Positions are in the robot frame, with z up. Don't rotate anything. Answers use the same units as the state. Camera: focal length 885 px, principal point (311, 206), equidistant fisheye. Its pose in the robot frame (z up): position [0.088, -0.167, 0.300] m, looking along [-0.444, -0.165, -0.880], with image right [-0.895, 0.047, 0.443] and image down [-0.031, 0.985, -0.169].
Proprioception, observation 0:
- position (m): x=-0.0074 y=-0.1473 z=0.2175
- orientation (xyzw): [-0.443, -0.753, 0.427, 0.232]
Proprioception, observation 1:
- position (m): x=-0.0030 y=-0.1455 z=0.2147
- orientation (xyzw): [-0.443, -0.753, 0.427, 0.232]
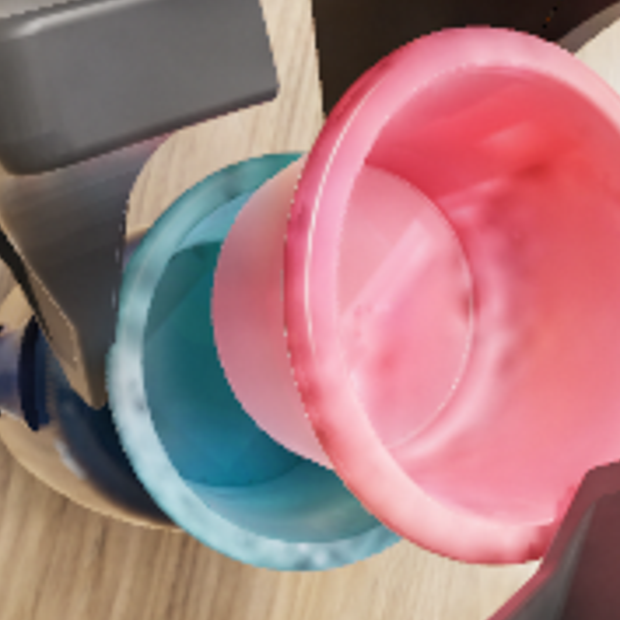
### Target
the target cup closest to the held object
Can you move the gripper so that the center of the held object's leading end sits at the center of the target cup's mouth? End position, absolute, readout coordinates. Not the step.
x=-0.0002 y=-0.1369 z=0.2075
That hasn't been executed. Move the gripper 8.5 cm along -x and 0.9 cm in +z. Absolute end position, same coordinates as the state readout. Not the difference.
x=-0.0880 y=-0.1455 z=0.2237
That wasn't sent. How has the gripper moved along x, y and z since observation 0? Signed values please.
x=0.0044 y=0.0018 z=-0.0028
